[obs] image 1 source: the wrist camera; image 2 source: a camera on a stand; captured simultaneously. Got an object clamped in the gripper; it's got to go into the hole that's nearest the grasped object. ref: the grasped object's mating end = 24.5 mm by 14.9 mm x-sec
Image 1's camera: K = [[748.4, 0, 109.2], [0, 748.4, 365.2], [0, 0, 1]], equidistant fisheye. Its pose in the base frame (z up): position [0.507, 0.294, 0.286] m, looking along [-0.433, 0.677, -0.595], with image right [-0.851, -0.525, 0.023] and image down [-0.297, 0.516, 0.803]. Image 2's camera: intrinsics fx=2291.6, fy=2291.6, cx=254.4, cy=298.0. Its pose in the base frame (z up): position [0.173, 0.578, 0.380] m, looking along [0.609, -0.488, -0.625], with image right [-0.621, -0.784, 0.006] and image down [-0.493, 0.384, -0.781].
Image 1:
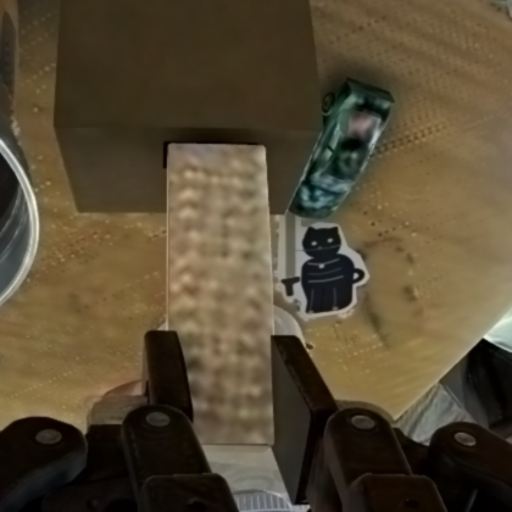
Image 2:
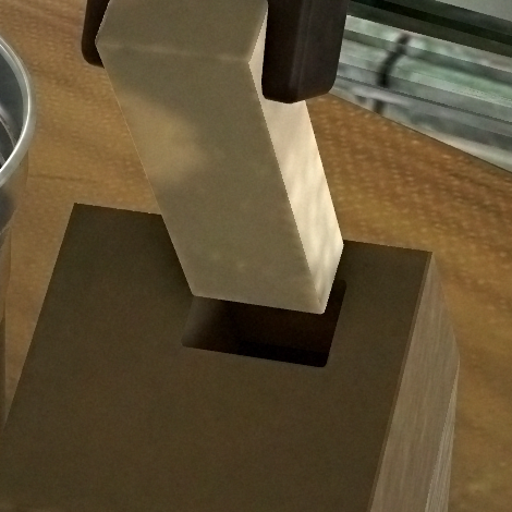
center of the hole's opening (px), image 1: [213, 156]
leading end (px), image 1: [214, 157]
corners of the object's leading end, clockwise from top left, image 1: [167, 142], [265, 144], [258, 171], [166, 170]
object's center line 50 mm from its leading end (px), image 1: [218, 344]
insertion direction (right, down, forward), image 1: [0.02, -0.99, 0.17]
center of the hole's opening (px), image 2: [263, 313]
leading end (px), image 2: [268, 270]
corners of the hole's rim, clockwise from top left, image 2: [203, 259], [348, 280], [325, 368], [179, 345]
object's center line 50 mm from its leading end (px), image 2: [215, 108]
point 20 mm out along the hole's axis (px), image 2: [241, 261]
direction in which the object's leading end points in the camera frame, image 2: [0.17, 0.50, 0.85]
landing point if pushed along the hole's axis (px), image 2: [271, 279]
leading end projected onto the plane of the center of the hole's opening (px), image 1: [214, 145]
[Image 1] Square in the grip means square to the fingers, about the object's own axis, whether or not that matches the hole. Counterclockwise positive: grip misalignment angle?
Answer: +5°
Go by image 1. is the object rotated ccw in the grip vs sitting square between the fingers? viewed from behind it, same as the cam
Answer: yes
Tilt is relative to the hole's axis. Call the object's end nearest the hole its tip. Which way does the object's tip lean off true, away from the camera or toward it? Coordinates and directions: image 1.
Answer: Away
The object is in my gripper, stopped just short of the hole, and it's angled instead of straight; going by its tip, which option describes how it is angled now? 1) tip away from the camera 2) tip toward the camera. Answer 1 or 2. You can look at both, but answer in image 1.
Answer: 1
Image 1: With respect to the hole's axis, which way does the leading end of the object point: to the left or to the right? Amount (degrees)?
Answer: 0°
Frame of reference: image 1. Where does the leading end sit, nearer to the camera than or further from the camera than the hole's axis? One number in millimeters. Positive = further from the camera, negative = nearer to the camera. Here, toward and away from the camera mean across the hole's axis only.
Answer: -6.6
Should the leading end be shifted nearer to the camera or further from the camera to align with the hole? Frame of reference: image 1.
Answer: further
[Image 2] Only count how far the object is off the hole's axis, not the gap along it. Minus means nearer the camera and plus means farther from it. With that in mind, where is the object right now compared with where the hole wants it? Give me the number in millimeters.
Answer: +5.6 mm
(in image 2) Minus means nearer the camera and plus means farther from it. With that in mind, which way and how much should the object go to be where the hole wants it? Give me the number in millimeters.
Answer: -5.6 mm
